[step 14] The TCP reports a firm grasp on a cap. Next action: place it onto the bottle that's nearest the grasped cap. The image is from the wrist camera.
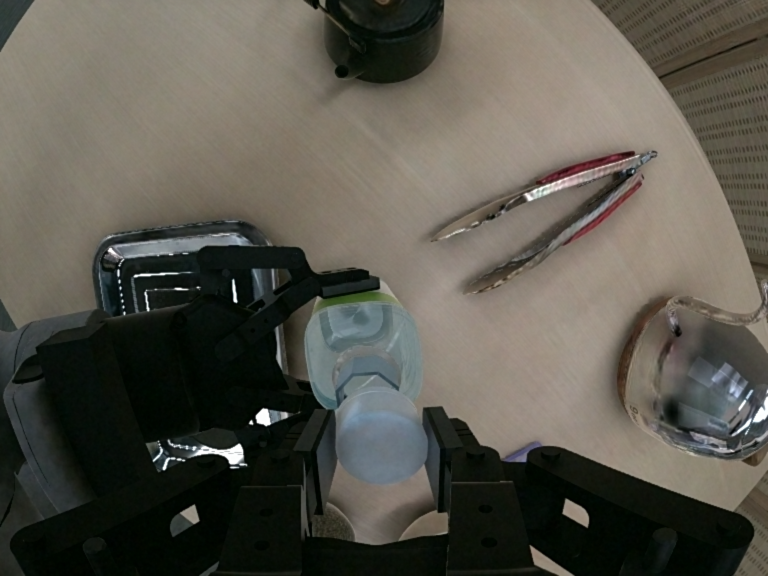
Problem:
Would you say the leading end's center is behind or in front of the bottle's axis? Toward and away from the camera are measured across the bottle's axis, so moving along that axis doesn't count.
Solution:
Behind
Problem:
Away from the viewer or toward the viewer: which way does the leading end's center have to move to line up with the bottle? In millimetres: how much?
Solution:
3.8 mm toward
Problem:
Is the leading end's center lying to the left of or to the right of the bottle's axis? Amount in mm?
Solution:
3.9 mm right
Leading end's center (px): (377, 423)
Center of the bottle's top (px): (367, 400)
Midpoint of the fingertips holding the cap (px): (379, 439)
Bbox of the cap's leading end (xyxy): [335, 386, 419, 456]
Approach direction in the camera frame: [-0.02, -0.19, 0.98]
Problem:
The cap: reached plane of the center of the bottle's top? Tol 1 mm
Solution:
No
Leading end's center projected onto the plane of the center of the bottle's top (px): (377, 408)
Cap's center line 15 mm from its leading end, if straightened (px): (377, 445)
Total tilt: 1.9°
